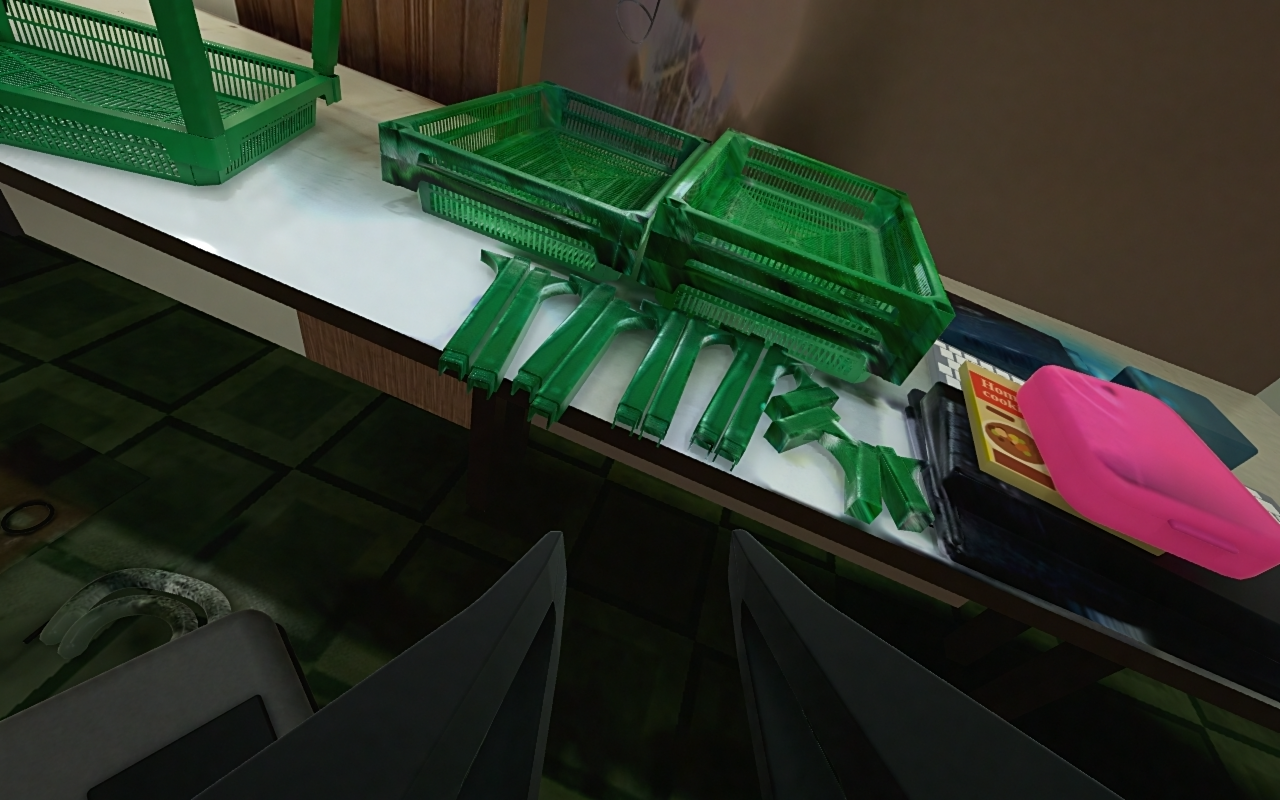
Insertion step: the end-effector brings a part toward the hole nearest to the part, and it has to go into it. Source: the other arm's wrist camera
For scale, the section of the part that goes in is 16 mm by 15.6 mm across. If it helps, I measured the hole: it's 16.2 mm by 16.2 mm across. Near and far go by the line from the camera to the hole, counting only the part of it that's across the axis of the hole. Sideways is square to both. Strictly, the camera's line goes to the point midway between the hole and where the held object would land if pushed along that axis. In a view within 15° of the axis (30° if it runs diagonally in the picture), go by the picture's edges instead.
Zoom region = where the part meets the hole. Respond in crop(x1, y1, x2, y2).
crop(280, 10, 380, 110)
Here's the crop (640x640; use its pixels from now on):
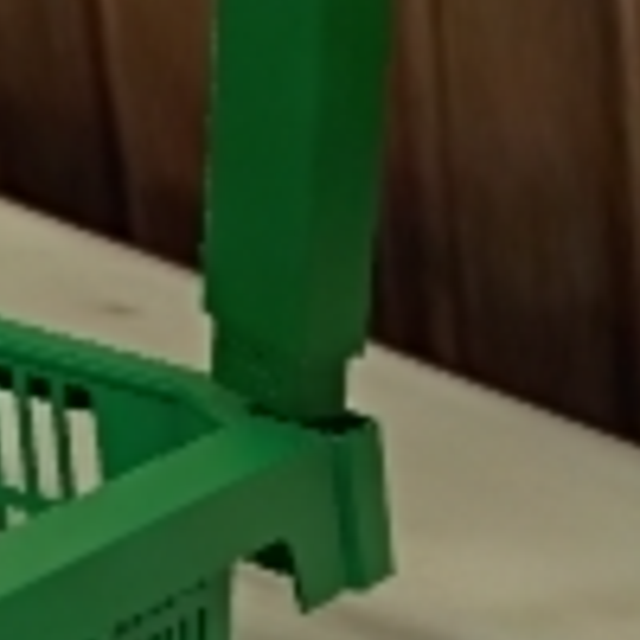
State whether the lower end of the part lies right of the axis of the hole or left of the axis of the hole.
left
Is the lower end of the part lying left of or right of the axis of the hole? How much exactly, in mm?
left, 5 mm
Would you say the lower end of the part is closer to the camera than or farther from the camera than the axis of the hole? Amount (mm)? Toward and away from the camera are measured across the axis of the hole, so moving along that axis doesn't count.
Can't tell exactly from this view: somewhere between 10 mm closer and 7 mm farther. I'd look again from closer, or from another side.
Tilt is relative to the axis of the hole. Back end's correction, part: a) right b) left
b
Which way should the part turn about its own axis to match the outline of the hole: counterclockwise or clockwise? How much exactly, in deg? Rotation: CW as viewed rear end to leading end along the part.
Unclear from this view: somewhere between 7° clockwise and 22° counterclockwise. A closer look or another angle would help.
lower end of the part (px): (276, 396)
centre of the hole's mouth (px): (308, 414)
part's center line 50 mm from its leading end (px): (295, 93)
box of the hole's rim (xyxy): [242, 392, 373, 435]
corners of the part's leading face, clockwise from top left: (206, 376), (263, 371), (344, 416), (288, 422)
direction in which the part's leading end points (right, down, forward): [-0.43, 0.68, 0.59]
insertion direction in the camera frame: [-0.25, 0.72, 0.64]
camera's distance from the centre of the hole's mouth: 80.7 cm
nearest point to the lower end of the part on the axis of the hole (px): (307, 401)
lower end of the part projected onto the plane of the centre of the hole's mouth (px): (277, 409)
